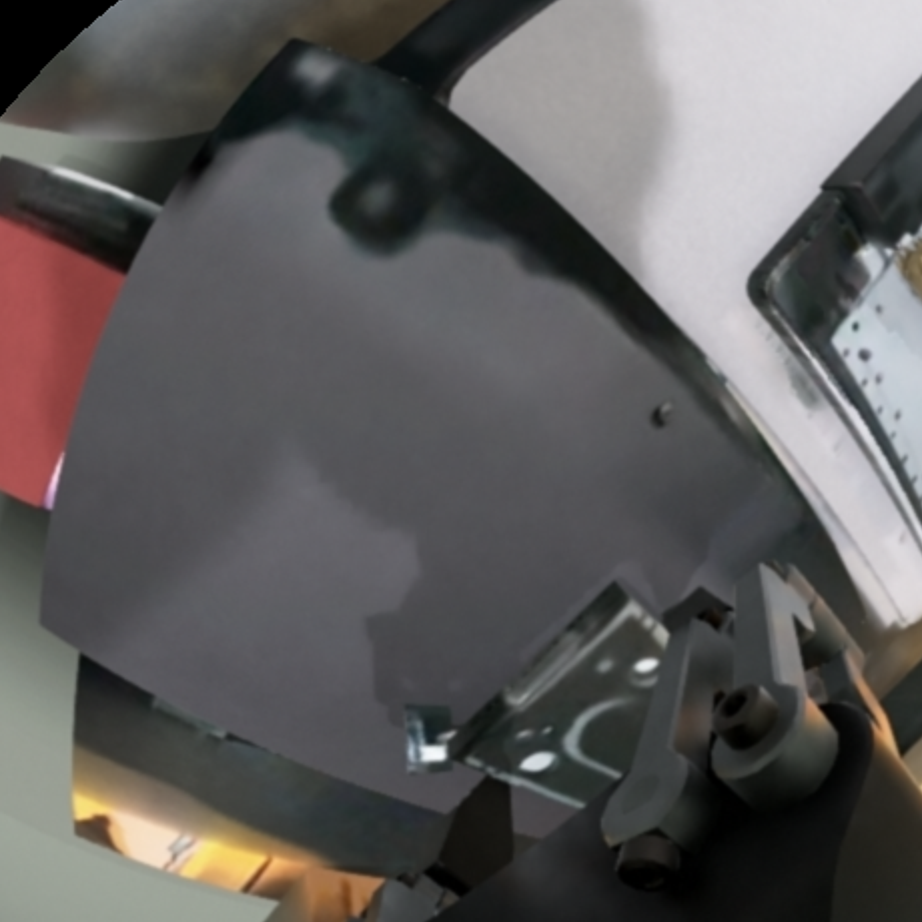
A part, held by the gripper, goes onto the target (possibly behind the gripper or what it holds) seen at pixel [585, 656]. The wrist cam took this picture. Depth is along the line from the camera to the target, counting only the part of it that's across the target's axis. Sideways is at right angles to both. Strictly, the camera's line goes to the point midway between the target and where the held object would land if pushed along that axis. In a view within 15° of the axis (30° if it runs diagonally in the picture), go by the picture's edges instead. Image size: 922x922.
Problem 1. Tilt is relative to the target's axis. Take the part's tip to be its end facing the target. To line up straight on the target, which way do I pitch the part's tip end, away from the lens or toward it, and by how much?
Toward the lens, 5°
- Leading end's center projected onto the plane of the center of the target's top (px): (609, 712)
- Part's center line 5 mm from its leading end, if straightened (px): (621, 736)

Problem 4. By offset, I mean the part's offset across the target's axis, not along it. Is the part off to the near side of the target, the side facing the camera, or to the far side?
far

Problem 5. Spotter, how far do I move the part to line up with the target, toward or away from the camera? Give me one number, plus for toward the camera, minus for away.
+31.5 mm

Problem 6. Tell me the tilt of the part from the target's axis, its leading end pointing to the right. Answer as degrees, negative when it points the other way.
-2
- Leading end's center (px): (616, 725)

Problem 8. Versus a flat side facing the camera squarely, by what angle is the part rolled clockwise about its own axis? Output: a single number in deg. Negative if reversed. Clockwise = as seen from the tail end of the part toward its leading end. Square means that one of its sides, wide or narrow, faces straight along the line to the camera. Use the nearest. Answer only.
-18
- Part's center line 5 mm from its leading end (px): (621, 735)
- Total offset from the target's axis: 31.5 mm
